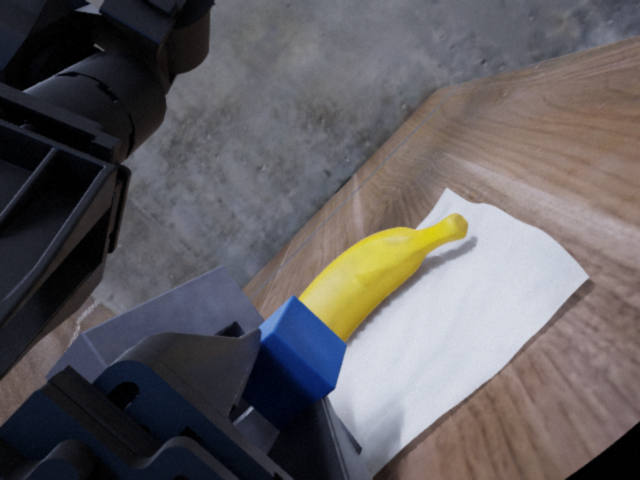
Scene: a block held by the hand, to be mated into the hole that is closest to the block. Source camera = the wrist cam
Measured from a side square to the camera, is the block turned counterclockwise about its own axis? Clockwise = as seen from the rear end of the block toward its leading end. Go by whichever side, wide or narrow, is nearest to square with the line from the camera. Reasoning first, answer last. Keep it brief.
Across its leading end, its midline runs from (234, 357) to (290, 407)
Square to the camera, that would run from (238, 353) to (287, 413)
So it's rolled about 14° counterclockwise
=> yes
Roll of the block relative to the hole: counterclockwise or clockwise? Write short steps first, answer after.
Across its leading end, its midline runs from (234, 357) to (290, 407)
Matched to the hole, that would run from (238, 353) to (287, 413)
So it's rolled about 14° counterclockwise
=> counterclockwise
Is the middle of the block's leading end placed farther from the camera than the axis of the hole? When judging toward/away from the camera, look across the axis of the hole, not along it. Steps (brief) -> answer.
Leading end at (262, 382), hole at (235, 369)
Gap along the axis ≈ 5.5 mm
Pushed straight in, it lands at (253, 389)
Its miss has a component of 3.4 px farther from the camera
Scale that way ≈ 2.28 px/mm
Offset = 3.4 / 2.28 = 1.5 mm
=> yes
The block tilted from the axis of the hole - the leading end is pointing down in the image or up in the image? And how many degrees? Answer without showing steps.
3 degrees down
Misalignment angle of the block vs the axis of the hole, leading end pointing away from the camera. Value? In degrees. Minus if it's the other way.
-11
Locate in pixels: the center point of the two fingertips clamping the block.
(280, 373)
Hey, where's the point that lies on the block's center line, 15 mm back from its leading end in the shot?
(291, 357)
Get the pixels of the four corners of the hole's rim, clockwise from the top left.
(182, 355), (235, 320), (282, 382), (234, 426)
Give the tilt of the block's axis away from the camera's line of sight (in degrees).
54
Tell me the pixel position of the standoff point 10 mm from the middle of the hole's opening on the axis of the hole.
(251, 356)
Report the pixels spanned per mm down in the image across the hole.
3.0
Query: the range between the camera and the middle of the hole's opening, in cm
18.5 cm
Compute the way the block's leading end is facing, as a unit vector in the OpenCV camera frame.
[-0.67, 0.65, 0.37]
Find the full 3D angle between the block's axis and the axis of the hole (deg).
11
